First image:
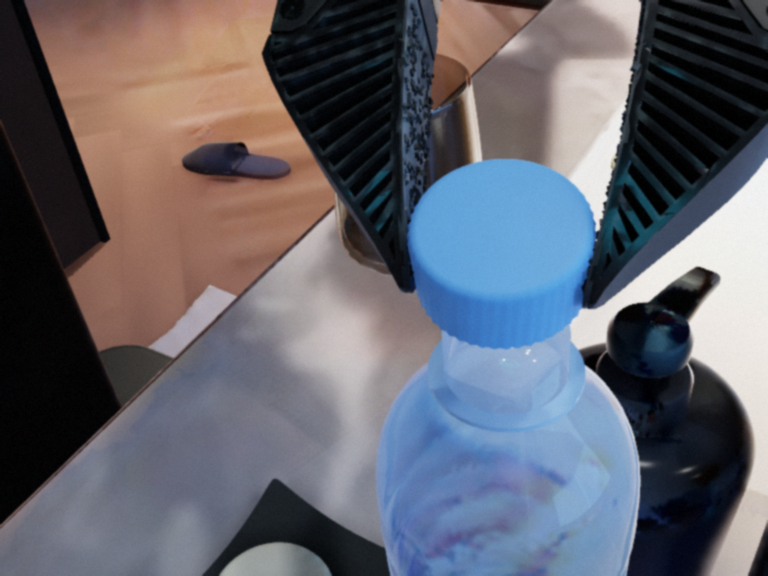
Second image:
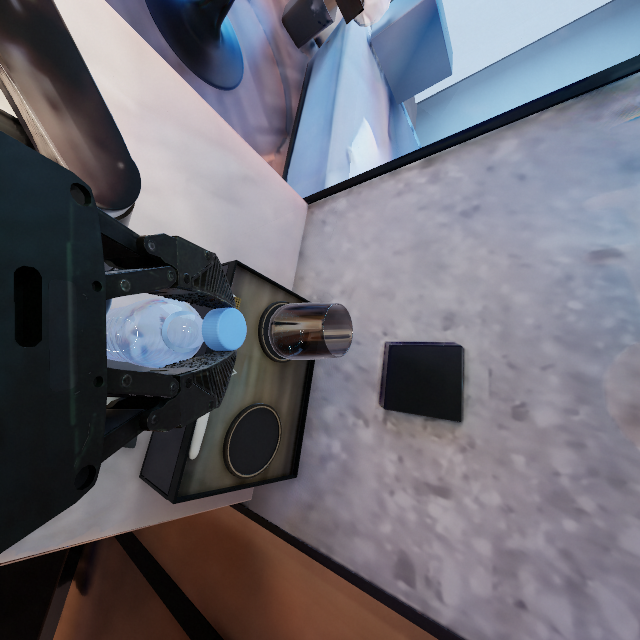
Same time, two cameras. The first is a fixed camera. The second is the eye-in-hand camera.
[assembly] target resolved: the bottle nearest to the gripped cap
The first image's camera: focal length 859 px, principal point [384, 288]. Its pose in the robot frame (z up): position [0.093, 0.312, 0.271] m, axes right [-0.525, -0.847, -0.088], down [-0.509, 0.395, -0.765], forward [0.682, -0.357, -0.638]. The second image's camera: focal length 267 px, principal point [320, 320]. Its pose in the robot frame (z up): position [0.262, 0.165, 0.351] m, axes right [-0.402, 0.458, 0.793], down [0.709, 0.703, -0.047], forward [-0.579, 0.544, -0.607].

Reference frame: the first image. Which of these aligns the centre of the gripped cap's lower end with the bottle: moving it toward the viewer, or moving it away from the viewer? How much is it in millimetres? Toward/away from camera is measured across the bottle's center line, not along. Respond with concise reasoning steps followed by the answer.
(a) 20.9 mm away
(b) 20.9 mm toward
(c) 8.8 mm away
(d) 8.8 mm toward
The first image: leading end at [502, 274], bottle at [505, 331]
The second image: leading end at [218, 329], bottle at [191, 331]
Let g be the gap along the axis, d the offset away from the first image's camera, and s the offset to the right in the first image
s ≈ -0.7 mm
In the first image it looks 9.8 mm out along the axis: 0.73 g + 0.68 d = 9.8
In the second image it looks 17.6 mm out along the axis: 0.45 g - 0.89 d - 0.11 s = 17.6
Solving: g = 21.6 mm, d = -8.8 mm
Final answer: c
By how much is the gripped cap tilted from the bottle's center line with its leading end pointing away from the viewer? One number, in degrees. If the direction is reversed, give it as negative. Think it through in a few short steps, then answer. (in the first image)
Leading end at [502, 274]
10 mm back along its center line: [500, 238]
If it were straight, that would be at [502, 228]
The difference has a component of 9.0 px toward the viewer
At about 3.61 px/mm, that's 9.0 / 3.61 = 2.5 mm
Its rear end leans asin(2.5 / 10) = 14° that way, so its leading end points away from the viewer
Final answer: 14
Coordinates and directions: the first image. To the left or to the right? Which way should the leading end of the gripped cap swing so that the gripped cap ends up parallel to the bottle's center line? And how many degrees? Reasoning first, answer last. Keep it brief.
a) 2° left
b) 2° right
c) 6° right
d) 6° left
Leading end at [502, 274]
10 mm back along its center line: [500, 238]
If it were straight, that would be at [502, 228]
The difference has a component of 1.8 px to the left
At about 6.12 px/mm, that's 1.8 / 6.12 = 0.3 mm
Its rear end leans asin(0.3 / 10) = 2° that way, so its leading end points to the right
Final answer: a
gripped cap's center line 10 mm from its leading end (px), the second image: [229, 329]
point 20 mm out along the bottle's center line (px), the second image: [205, 330]
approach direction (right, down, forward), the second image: [-0.79, 0.05, 0.61]
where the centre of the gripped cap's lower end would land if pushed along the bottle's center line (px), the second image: [202, 330]
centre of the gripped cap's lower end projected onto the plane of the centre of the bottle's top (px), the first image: [502, 363]
